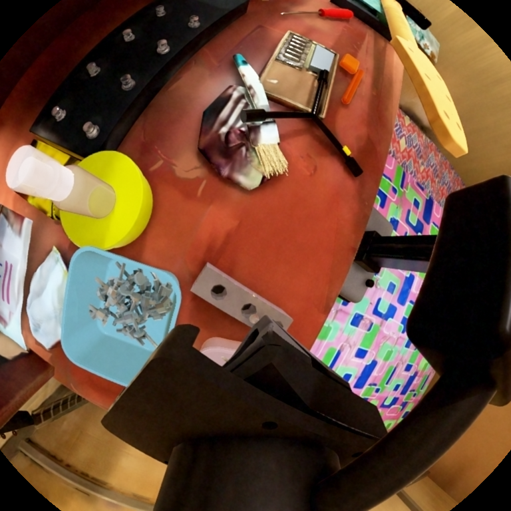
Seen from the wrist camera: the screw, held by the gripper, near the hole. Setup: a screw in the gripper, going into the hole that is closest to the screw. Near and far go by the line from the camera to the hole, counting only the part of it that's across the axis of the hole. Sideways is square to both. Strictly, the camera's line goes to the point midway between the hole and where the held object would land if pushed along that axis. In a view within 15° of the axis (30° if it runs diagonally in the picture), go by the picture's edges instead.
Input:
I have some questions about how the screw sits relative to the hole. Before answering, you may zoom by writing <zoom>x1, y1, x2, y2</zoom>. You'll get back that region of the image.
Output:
<zoom>210, 260, 310, 360</zoom>
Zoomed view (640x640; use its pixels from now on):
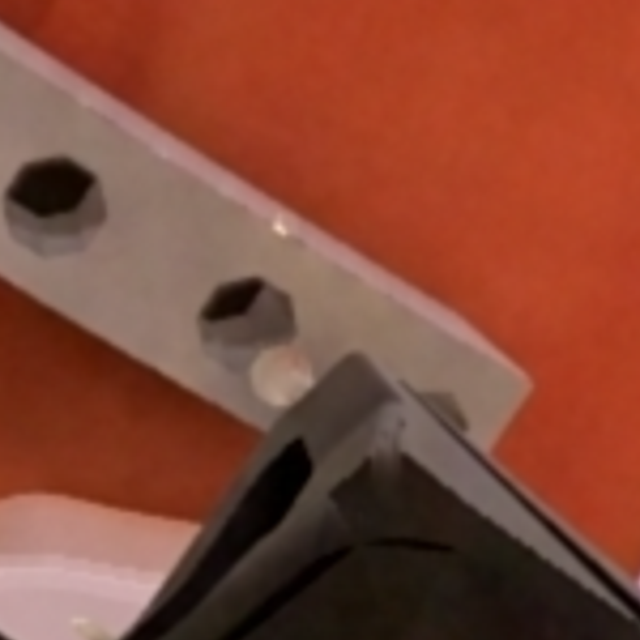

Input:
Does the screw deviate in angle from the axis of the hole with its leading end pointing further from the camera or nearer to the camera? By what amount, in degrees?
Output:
6° further

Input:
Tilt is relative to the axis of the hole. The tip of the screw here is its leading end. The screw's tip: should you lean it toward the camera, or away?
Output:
toward

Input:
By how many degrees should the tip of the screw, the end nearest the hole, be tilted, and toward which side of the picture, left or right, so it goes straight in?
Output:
5° to the right

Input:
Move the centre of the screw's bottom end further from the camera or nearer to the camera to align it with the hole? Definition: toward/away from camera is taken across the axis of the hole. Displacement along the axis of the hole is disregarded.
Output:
nearer

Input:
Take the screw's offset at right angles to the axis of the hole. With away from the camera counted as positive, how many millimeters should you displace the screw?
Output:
-2.6 mm

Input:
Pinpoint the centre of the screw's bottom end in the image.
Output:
[278, 373]

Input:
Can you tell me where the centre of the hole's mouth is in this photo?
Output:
[247, 325]

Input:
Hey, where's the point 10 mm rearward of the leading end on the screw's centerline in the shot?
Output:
[296, 389]

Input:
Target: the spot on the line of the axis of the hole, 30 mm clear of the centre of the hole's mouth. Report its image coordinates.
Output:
[291, 399]

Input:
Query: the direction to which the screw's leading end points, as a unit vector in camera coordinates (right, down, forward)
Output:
[-0.22, 0.08, 0.97]

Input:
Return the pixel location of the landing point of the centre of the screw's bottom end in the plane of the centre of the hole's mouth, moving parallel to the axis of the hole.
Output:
[258, 339]
